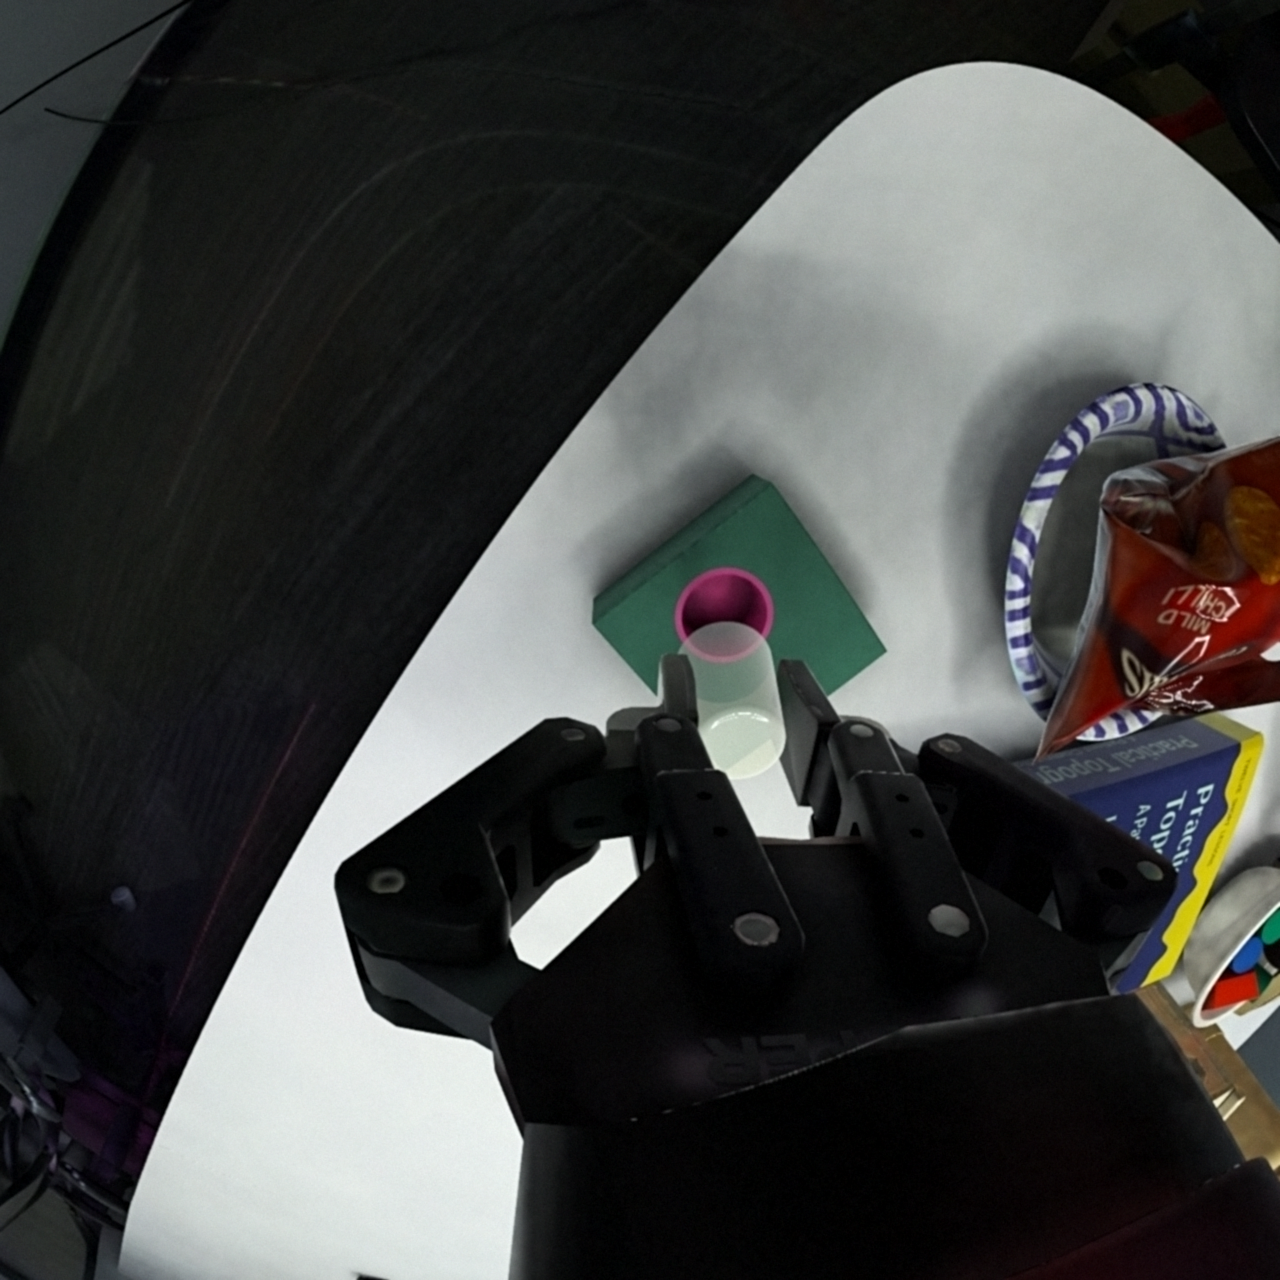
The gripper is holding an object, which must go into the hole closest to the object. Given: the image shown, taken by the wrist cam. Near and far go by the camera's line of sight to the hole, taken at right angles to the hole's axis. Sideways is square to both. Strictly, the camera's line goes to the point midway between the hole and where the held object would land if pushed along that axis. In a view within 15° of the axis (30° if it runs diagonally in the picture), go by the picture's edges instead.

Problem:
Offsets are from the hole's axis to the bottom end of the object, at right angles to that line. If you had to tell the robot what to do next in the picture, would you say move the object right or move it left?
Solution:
I'd say move it right.
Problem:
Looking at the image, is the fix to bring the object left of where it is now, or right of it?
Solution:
The fix is to bring it right.
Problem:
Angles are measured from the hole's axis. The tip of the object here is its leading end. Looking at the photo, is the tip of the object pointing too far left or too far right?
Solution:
It's pointing too far right.
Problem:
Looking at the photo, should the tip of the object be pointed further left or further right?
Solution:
It should be pointed further left.
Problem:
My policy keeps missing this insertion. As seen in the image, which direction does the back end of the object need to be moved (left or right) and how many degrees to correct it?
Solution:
Right, 7 degrees
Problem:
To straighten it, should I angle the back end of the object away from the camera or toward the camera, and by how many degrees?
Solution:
Toward the camera, 8 degrees
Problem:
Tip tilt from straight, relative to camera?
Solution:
8° toward the camera.
